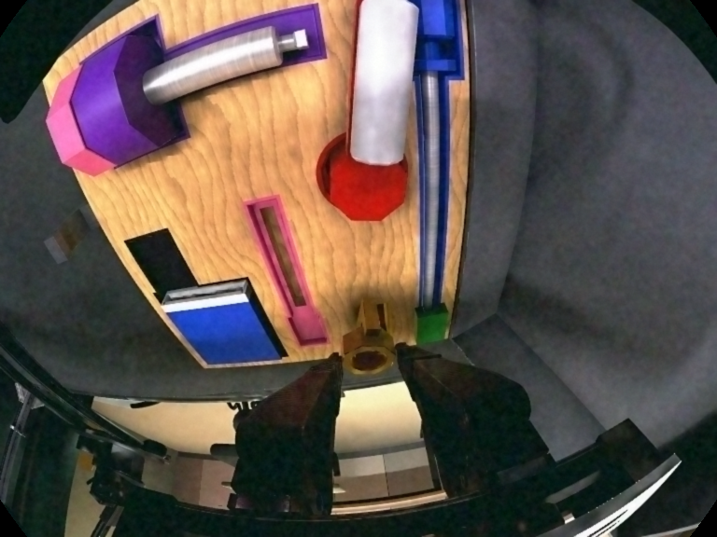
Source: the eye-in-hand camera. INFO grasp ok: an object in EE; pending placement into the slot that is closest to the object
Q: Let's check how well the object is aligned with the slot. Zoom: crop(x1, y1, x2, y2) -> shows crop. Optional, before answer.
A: crop(310, 250, 440, 380)
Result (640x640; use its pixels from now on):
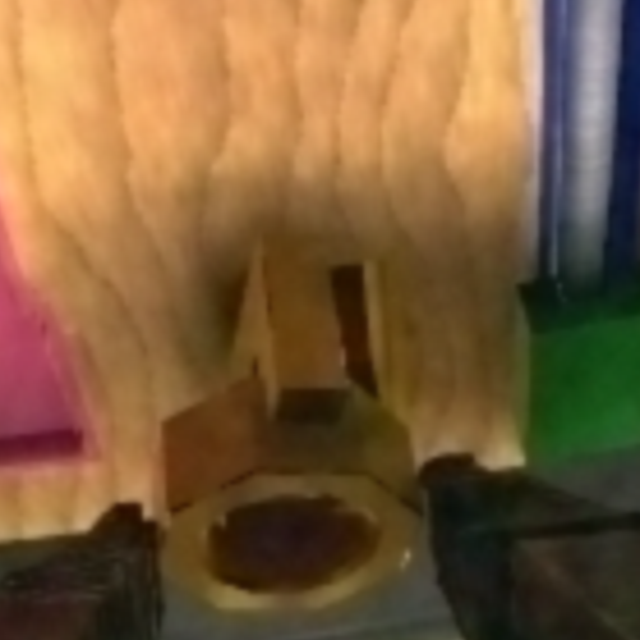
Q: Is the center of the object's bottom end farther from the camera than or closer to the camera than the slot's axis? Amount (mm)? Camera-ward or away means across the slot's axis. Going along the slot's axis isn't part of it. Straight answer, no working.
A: Closer, 10.1 mm
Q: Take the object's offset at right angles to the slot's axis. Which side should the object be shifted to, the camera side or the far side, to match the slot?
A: The far side, 10.1 mm.
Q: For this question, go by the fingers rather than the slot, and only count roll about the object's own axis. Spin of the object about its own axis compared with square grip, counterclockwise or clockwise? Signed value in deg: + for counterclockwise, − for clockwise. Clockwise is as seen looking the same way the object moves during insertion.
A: -12.4
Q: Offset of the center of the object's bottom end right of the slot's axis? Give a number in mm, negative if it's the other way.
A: -9.2
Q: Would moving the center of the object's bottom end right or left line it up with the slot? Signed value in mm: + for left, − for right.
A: -9.2
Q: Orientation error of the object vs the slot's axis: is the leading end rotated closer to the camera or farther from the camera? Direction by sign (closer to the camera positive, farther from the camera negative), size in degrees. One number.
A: -1.0
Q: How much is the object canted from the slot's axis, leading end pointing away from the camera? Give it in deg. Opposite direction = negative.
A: +1.0
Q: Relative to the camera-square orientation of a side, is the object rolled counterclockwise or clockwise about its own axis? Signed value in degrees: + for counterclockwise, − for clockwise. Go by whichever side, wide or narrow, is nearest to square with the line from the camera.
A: -13.4
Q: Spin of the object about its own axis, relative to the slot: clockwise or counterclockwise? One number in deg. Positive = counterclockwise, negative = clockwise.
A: -15.3
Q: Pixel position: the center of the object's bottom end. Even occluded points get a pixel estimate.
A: (264, 342)
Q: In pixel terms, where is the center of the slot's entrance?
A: (350, 376)
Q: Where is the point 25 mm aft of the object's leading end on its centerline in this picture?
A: (286, 522)
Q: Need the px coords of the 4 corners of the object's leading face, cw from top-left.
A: (258, 229), (323, 232), (269, 438), (213, 436)
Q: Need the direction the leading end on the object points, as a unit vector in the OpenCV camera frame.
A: [-0.08, -0.63, 0.78]
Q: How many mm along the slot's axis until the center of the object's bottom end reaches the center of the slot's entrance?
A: 1.0 mm
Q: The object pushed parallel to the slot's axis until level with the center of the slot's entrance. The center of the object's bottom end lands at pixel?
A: (263, 335)
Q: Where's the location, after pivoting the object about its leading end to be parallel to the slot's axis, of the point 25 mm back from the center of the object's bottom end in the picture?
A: (290, 524)
